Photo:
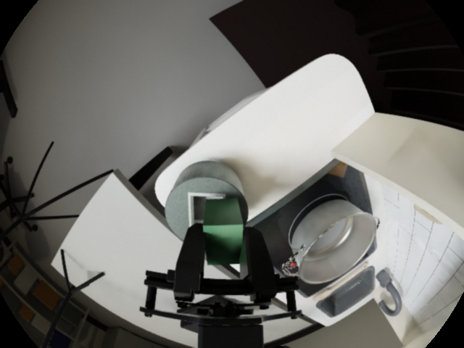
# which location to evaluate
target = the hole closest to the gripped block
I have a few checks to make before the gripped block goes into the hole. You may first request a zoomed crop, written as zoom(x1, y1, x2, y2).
zoom(160, 160, 280, 280)
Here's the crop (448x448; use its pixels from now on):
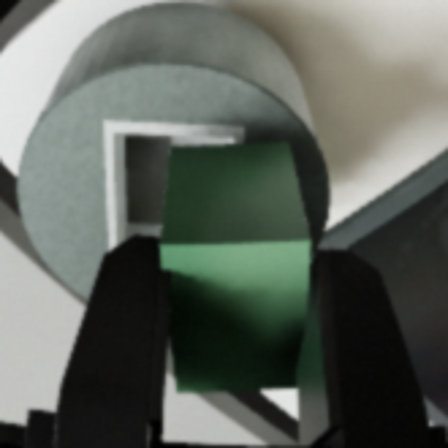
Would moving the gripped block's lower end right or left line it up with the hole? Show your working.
Leading end at x=231, y=217, hole at x=172, y=210
Gap along the axis ≈ 4.3 mm
Pushed straight in, it lands at x=231, y=207
Its miss has a component of 58.7 px right
Scale that way ≈ 4.24 px/mm
Offset = 58.7 / 4.24 = 13.8 mm
Answer: Left
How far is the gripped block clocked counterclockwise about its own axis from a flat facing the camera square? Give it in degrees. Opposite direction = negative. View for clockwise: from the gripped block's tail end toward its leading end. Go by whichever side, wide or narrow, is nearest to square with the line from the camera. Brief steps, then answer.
Across its leading end, its midline runs from x=175, y=218 to x=287, y=215
Square to the camera, that would run from x=175, y=219 to x=287, y=214
So it's rolled about 1° clockwise
Answer: -1
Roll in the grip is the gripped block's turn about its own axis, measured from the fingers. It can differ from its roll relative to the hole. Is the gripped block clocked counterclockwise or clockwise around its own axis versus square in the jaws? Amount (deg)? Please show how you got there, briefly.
Across its leading end, its midline runs from x=175, y=218 to x=287, y=215
Square in the fingers, that would run from x=175, y=212 to x=287, y=220
So it's rolled about 7° counterclockwise
Answer: Counterclockwise, 7°
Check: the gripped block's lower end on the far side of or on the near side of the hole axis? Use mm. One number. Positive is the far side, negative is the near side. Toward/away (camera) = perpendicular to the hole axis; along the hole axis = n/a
-1.1
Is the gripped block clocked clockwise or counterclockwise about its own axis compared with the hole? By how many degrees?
Counterclockwise, 4°
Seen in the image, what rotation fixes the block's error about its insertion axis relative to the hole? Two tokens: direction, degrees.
clockwise 4
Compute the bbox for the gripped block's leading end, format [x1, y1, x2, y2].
[170, 141, 289, 282]
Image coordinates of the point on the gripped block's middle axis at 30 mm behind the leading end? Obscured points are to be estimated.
x=236, y=303
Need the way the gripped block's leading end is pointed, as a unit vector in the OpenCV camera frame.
[-0.08, -0.34, 0.94]
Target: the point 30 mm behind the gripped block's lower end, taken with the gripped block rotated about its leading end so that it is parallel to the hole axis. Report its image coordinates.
x=237, y=303
